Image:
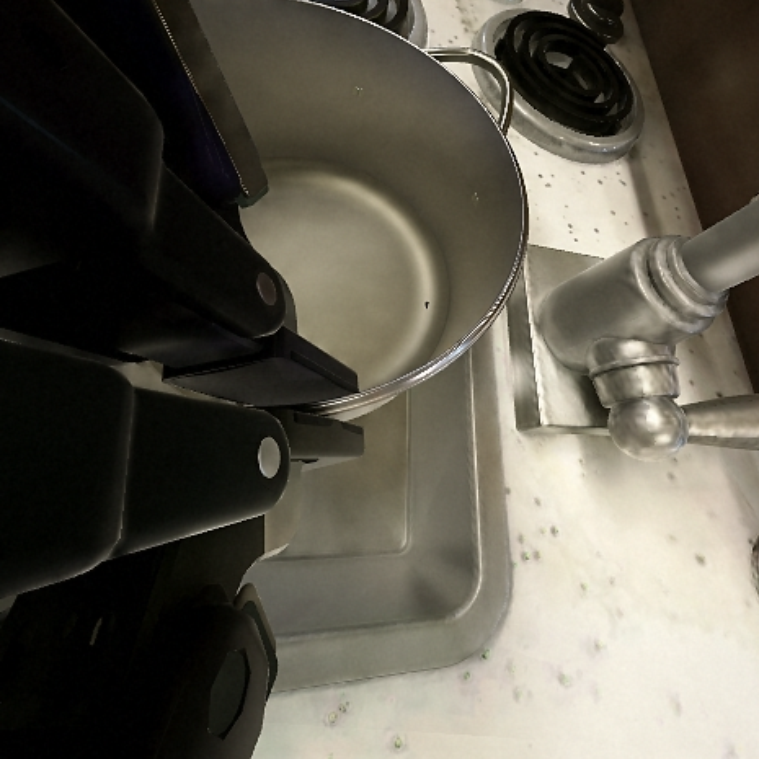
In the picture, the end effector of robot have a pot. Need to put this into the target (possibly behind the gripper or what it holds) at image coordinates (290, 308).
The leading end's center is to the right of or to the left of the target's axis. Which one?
Right
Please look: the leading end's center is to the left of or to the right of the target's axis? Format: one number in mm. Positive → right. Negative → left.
+5.4
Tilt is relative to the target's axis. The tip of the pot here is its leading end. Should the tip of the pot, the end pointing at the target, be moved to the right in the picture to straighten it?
No
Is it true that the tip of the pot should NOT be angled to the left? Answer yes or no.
no
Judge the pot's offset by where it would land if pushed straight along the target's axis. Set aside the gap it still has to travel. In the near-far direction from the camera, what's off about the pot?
It's too far from the camera.
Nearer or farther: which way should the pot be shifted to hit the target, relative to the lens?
Nearer
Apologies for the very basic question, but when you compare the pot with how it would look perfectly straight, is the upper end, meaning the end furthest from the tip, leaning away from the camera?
Yes
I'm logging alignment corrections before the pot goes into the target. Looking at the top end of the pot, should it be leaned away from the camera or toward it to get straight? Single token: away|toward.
toward
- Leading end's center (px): [304, 282]
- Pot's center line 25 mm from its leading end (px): [299, 244]
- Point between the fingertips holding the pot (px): [318, 420]
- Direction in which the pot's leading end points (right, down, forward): [-0.21, 0.37, 0.91]
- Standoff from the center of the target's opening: 10.0 mm
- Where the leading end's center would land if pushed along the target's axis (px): [304, 293]
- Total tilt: 5°
